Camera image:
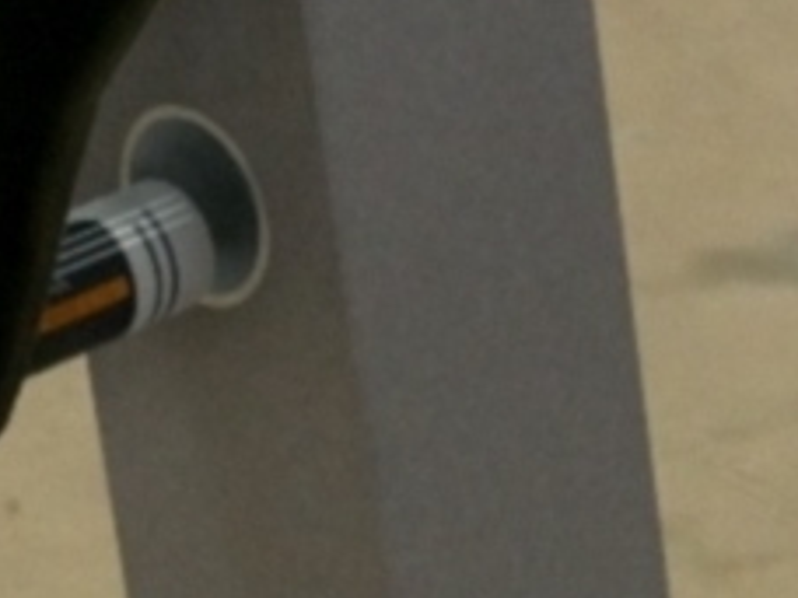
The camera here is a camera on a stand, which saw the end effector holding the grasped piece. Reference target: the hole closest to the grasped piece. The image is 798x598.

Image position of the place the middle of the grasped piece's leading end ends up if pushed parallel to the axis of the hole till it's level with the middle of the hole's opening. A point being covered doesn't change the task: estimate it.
(186, 234)
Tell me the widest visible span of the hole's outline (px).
188 px
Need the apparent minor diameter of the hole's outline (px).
117 px
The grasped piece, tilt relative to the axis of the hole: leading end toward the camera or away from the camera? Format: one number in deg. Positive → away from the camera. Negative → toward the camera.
0
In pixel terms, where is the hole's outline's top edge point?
(156, 120)
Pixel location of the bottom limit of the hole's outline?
(231, 292)
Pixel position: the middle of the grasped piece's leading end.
(172, 240)
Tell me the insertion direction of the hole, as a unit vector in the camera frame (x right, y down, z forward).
[0.69, -0.32, 0.65]
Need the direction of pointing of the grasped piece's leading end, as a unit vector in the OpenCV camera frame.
[0.69, -0.32, 0.64]
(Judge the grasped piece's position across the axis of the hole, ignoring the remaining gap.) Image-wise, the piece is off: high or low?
Low
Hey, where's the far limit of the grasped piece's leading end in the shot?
(135, 256)
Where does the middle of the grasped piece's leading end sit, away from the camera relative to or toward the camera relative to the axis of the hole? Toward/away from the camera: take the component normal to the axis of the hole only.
Away
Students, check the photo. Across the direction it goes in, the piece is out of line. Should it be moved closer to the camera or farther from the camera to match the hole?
Closer
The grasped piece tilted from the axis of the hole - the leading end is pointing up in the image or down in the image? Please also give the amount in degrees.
0°
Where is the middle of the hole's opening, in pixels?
(193, 206)
